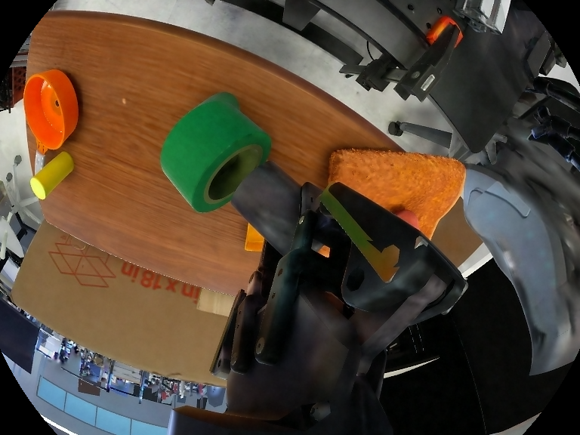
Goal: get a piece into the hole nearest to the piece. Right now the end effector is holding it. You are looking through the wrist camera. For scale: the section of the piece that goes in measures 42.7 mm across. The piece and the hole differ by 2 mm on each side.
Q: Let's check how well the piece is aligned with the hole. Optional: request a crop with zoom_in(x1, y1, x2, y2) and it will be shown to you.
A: zoom_in(140, 110, 340, 310)
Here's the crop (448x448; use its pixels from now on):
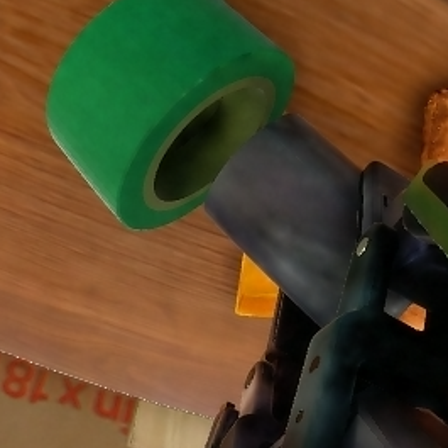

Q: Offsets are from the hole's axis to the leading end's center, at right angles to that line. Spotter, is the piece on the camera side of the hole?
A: No

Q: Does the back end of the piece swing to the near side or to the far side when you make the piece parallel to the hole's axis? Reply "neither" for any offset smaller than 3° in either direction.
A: neither

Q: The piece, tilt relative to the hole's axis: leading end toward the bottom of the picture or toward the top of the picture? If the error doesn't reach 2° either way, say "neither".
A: neither
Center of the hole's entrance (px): (212, 146)
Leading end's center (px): (254, 166)
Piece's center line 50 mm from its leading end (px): (372, 277)
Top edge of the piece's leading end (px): (301, 117)
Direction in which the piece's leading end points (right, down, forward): [-0.73, -0.68, 0.08]
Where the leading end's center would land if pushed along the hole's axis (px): (225, 137)
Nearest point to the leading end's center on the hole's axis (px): (241, 175)
